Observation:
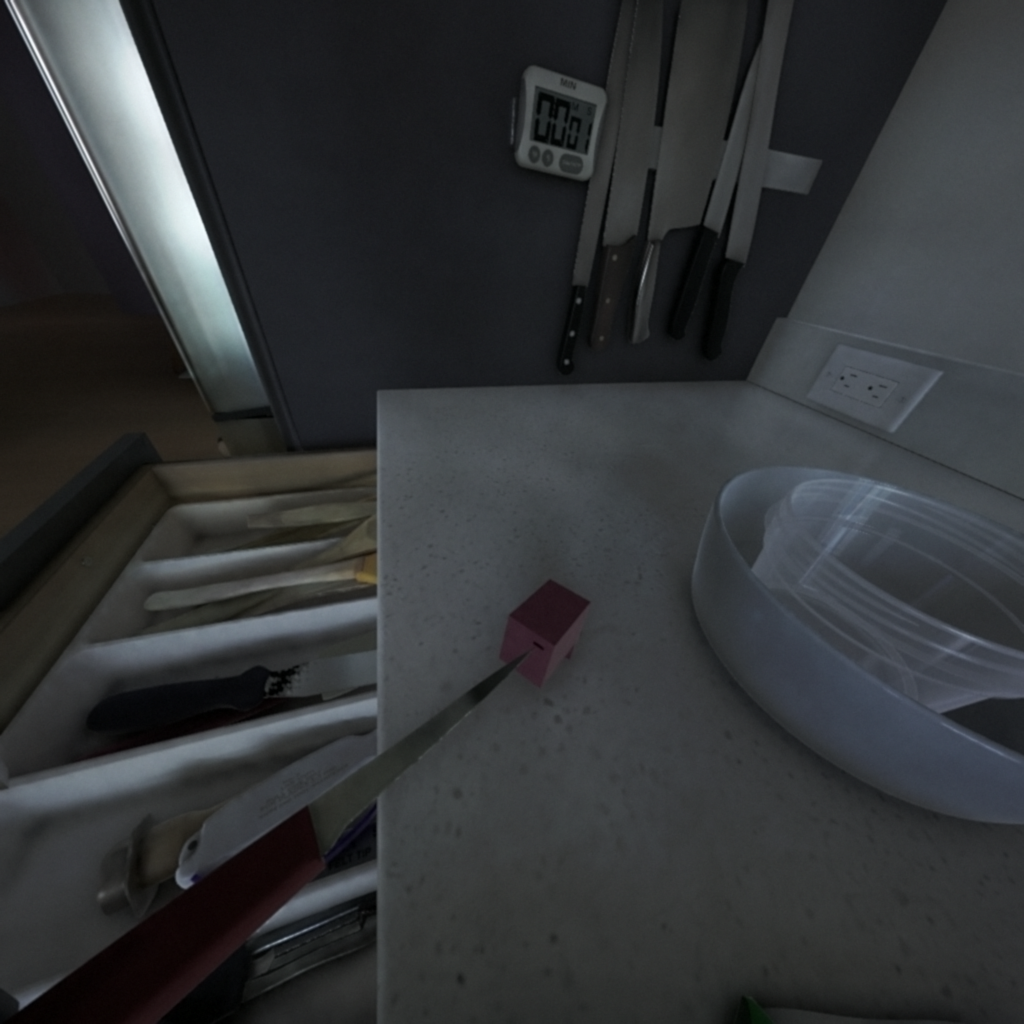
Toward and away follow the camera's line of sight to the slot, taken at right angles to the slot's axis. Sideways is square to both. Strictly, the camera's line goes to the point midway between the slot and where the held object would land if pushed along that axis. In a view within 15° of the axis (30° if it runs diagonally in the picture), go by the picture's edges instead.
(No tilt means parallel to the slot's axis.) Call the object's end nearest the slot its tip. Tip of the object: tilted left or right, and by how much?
Right by 8°
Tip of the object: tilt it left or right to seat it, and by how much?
Left by 8°
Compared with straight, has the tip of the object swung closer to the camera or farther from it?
closer
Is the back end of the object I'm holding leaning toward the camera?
No.
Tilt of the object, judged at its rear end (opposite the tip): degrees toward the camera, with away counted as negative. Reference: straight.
-11°
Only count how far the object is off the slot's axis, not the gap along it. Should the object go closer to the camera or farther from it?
Farther
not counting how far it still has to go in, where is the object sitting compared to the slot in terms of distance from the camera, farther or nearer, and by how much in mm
nearer, 4.0 mm
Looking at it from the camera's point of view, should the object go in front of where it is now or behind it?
behind
